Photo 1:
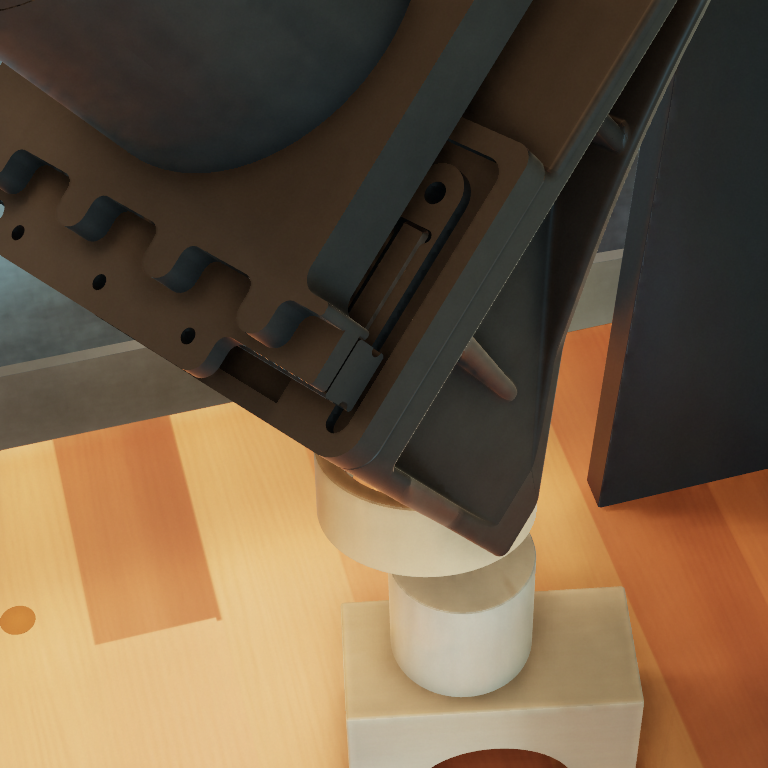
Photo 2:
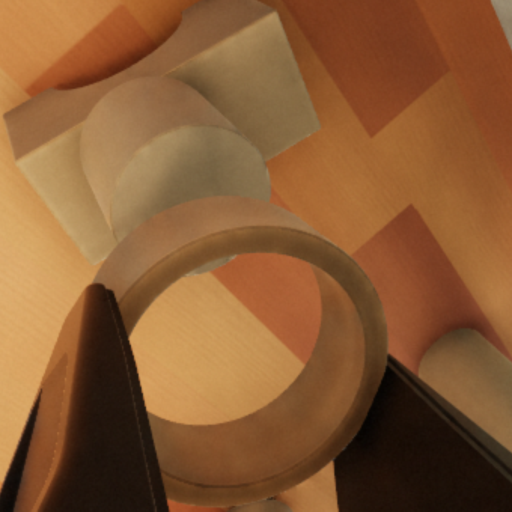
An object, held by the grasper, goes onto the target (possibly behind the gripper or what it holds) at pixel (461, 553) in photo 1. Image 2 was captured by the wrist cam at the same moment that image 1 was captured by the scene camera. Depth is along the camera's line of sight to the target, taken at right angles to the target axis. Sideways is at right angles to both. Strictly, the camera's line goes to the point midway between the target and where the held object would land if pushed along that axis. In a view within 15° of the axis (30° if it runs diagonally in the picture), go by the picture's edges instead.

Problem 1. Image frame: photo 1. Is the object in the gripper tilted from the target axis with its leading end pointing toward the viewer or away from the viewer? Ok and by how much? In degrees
toward, 12°
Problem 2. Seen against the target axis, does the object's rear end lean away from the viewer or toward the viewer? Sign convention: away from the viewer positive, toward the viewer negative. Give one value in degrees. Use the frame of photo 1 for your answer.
+12
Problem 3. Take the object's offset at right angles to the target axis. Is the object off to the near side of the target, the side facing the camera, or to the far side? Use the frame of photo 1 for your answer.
near
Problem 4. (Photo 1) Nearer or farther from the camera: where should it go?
farther
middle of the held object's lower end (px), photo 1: [426, 507]
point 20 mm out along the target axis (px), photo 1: [462, 486]
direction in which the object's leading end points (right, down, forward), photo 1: [0.02, 0.82, 0.57]
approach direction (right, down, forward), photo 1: [0.03, 0.68, 0.73]
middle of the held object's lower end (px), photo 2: [218, 326]
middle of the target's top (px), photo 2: [194, 205]
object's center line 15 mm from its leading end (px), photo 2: [248, 375]
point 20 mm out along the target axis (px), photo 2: [236, 264]
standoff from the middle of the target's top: 22.3 mm
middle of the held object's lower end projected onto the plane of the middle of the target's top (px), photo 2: [175, 253]
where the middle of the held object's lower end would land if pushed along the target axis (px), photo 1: [427, 581]
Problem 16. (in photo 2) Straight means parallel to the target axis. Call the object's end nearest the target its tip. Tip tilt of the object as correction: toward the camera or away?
As correction, the tip should be tilted 12° toward the camera.
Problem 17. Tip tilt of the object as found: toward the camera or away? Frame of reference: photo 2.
As found, the tip is tilted 12° away from the camera.
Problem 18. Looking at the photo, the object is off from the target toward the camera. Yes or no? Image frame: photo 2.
No
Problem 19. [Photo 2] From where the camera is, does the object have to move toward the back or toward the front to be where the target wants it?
front
